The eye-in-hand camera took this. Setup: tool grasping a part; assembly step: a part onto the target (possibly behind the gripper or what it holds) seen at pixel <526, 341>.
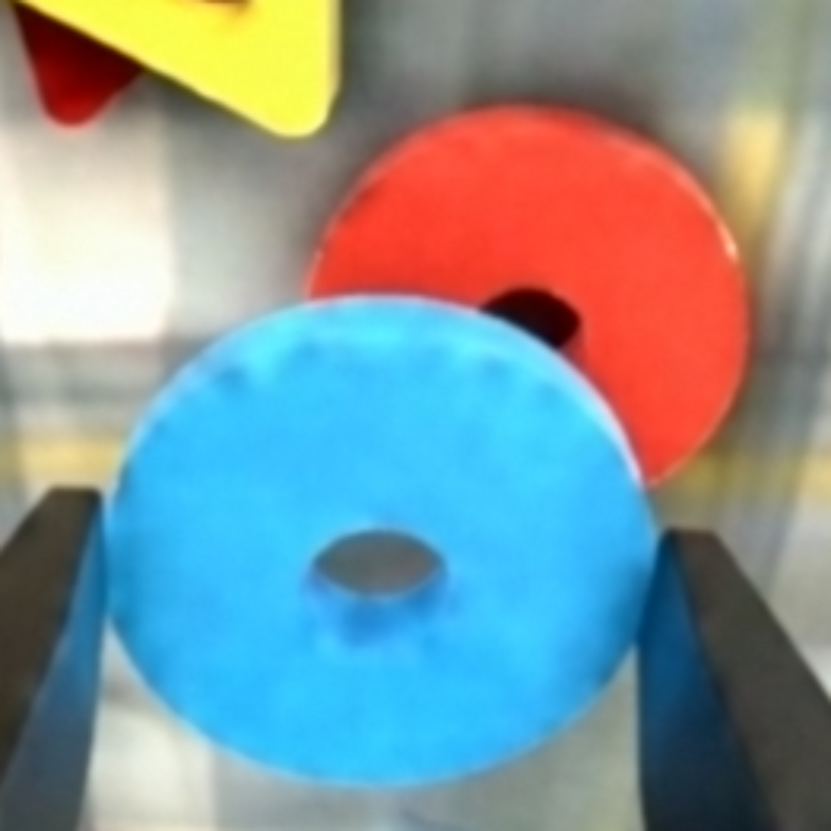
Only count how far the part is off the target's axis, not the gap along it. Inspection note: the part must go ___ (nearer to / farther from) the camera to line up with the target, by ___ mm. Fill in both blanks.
Nearer to, 4.6 mm
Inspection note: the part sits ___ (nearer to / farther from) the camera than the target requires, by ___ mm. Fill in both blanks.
Farther from, 4.6 mm
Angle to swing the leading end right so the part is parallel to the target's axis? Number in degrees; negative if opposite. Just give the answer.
+5
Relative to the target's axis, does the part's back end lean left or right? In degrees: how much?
5° right
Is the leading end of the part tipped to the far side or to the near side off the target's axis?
Far side
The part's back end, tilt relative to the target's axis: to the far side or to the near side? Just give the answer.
Near side
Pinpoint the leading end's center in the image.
[377, 537]
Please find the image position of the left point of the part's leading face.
[115, 533]
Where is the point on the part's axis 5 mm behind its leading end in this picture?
[377, 572]
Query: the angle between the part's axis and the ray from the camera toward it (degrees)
35
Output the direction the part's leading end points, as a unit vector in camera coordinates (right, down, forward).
[-0.05, -0.61, 0.79]
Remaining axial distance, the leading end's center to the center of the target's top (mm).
27.0 mm
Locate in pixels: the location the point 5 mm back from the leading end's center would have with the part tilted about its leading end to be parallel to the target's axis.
[371, 575]
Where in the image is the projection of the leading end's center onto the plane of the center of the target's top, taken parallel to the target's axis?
[402, 372]
